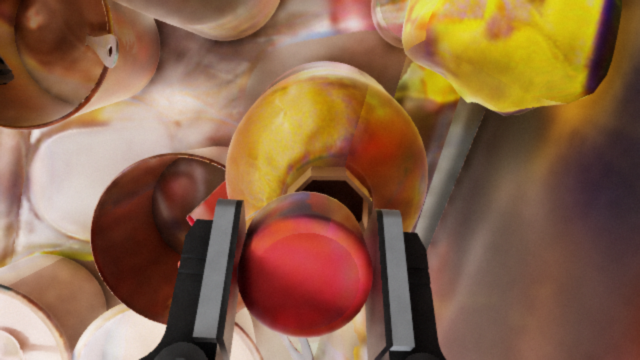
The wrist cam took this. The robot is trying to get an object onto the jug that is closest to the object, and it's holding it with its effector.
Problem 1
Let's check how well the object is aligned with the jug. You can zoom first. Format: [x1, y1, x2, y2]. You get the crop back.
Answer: [200, 100, 440, 340]
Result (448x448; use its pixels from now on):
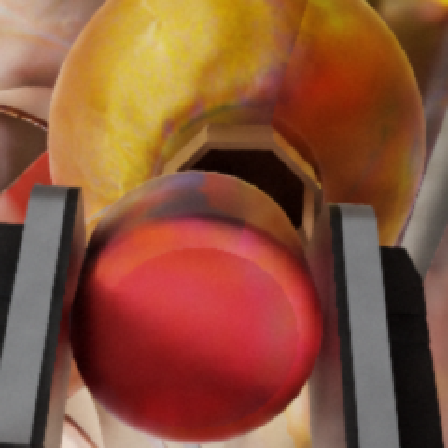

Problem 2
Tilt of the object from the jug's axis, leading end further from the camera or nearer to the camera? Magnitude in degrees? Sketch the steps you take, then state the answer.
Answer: If it were straight, the object would be seen about 20° from end-on
It's seen about 25° from end-on
Its back end leans 25 - 20 = 5° further from the camera, so its leading end points nearer to the camera
So: nearer, 5 deg

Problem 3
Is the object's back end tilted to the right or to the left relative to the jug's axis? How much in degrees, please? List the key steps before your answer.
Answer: Leading end at (194, 273)
20 mm back along its center line: (198, 334)
If it were straight, that would be at (189, 324)
The difference has a component of 9.0 px to the right
At about 7.18 px/mm, that's 9.0 / 7.18 = 1.3 mm
Its back end leans asin(1.3 / 20) = 4° that way, so its leading end points to the left
So: right, 4 deg

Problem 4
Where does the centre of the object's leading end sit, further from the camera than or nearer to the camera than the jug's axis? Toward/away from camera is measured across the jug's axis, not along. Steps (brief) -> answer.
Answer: Leading end at (194, 273), jug at (240, 221)
Gap along the axis ≈ 10.8 mm
Pushed straight on, it lands at (196, 251)
Its miss has a component of 31.0 px further from the camera
Scale that way ≈ 5.5 px/mm
Offset = 31.0 / 5.5 = 5.6 mm
So: further

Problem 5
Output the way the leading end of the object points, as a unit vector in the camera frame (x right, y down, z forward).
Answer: [-0.06, -0.29, 0.96]

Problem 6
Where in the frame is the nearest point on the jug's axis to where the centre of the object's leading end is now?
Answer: (241, 241)
